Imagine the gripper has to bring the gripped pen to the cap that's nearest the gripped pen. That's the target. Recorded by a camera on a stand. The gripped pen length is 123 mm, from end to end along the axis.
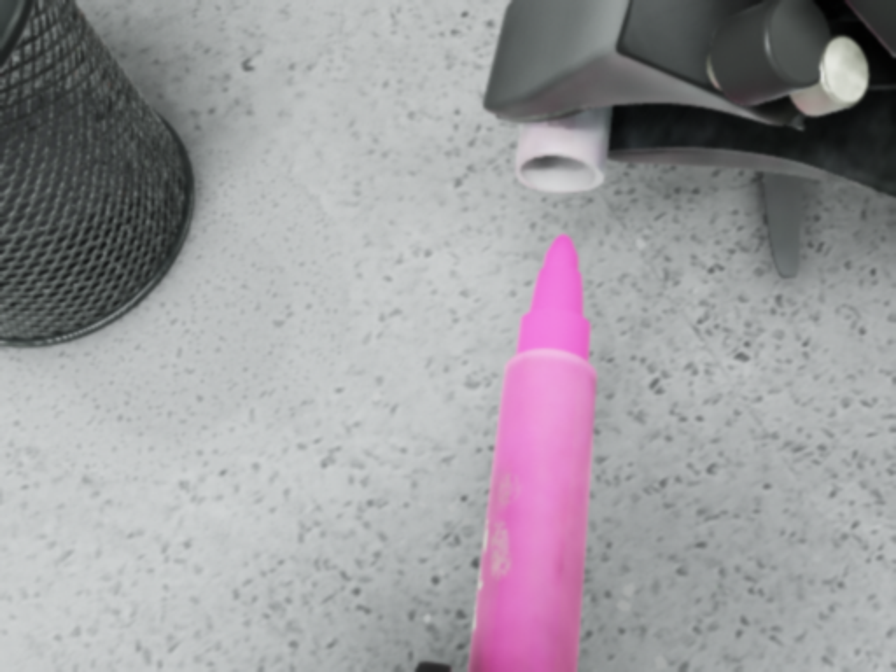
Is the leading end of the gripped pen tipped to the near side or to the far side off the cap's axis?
far side
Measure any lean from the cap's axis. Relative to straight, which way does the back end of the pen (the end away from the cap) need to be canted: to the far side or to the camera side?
Far side
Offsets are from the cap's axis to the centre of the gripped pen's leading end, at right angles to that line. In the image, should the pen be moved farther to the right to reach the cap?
No
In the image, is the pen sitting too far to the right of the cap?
Yes
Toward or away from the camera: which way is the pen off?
Away from the camera
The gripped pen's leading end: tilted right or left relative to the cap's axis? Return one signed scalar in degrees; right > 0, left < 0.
-1
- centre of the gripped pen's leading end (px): (563, 235)
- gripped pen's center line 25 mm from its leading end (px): (551, 368)
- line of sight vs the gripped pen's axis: 58 degrees
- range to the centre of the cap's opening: 16.0 cm
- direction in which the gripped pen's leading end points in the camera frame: [0.13, -0.90, 0.42]
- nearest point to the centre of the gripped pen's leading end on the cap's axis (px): (552, 215)
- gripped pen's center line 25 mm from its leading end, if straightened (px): (547, 375)
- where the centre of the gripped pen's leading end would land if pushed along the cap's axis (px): (568, 196)
